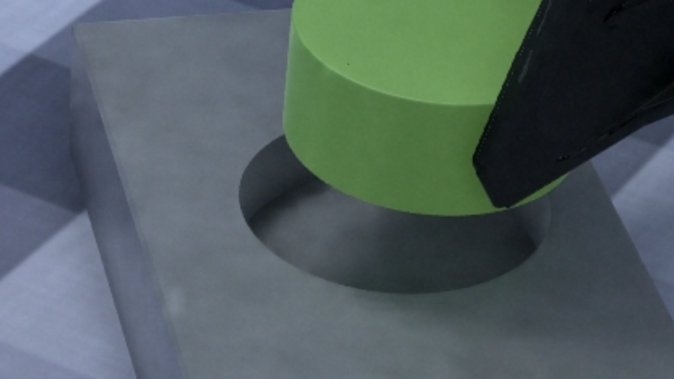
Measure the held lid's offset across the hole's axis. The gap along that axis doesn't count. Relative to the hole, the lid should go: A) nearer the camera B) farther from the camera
B
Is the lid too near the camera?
Yes
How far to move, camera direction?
5.5 mm away from the camera.
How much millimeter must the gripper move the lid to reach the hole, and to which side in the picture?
5.0 mm to the left
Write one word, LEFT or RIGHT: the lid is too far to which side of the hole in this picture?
RIGHT
